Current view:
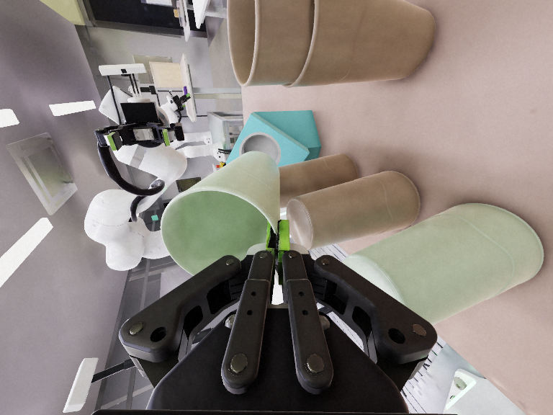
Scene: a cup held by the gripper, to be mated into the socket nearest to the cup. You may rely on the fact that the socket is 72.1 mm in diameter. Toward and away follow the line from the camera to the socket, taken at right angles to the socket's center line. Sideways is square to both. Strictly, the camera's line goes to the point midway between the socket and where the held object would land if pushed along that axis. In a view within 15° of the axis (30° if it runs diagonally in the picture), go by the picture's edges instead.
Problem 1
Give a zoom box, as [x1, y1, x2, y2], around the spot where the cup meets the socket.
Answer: [170, 80, 340, 250]
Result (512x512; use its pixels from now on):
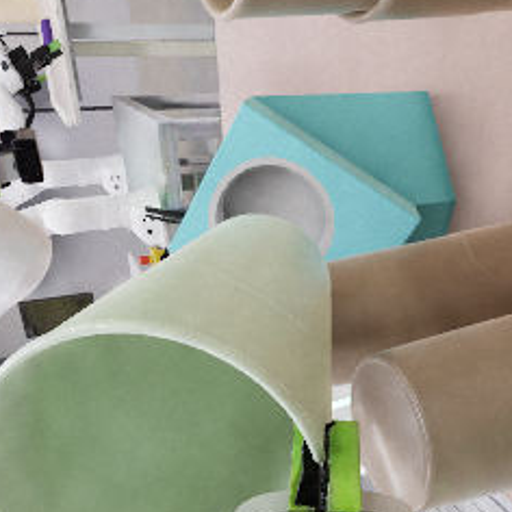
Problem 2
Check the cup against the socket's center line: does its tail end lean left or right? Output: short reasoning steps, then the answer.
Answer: Leading end at (260, 284)
50 mm back along its center line: (240, 323)
If it were straight, that would be at (246, 327)
The difference has a component of 7.7 px left
At about 2.51 px/mm, that's 7.7 / 2.51 = 3.1 mm
Its tail end leans asin(3.1 / 50) = 4° that way, so its leading end points right
Final answer: left
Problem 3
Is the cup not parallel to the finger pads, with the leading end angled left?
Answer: no
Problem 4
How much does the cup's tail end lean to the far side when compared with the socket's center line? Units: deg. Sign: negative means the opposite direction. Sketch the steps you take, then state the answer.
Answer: If it were straight, the cup would be seen about 21° from end-on
It's seen about 21° from end-on
Its tail end leans 21 - 21 = 0°
Final answer: 0
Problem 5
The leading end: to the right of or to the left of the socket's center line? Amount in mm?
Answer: 5.2 mm right
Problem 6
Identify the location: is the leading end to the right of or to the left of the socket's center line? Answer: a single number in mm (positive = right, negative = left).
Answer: +5.2
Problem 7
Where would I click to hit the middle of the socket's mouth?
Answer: (271, 223)
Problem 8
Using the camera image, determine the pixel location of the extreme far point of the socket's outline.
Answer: (254, 273)
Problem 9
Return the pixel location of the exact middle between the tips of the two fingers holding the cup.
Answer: (325, 455)
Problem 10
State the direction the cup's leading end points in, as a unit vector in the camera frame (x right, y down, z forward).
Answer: [0.08, -0.46, 0.88]
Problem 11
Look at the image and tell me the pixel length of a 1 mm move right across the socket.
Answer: 1.6
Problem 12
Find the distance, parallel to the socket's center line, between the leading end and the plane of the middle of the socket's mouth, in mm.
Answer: Hard to tell at this size: probably 83 to 125 mm. A closer look would settle it.
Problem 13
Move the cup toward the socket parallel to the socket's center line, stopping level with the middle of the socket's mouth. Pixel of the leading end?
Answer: (281, 220)
